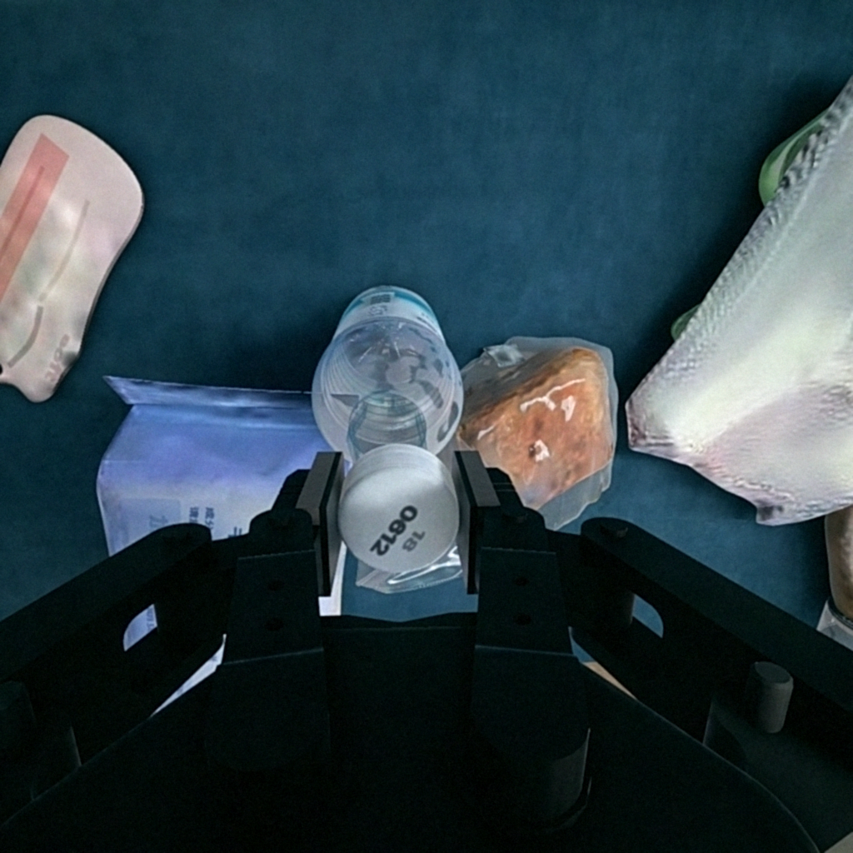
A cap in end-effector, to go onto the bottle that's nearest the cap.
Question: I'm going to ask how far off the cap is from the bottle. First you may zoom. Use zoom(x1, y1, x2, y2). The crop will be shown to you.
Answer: zoom(310, 350, 520, 560)
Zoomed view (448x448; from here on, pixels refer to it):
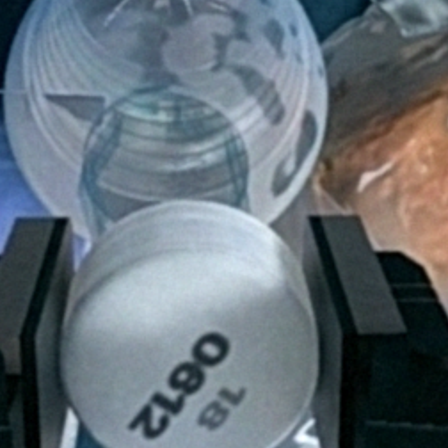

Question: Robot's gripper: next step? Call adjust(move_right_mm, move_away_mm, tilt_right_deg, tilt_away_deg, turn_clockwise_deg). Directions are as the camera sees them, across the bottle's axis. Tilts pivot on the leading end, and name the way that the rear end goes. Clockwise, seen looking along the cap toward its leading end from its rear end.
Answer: adjust(-3.3, -4.0, 0, 1, 0)

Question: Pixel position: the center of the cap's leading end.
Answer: (188, 306)

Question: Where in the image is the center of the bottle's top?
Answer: (164, 204)

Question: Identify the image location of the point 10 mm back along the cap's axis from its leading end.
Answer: (189, 345)

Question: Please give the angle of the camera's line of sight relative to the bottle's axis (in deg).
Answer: 23.7

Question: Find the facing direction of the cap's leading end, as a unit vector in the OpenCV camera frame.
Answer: [-0.05, -0.36, 0.93]

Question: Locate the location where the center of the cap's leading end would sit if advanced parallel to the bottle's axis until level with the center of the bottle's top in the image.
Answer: (187, 229)

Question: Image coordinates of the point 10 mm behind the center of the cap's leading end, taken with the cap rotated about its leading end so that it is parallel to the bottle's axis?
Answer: (189, 345)

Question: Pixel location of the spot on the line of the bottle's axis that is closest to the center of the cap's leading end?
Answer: (163, 278)
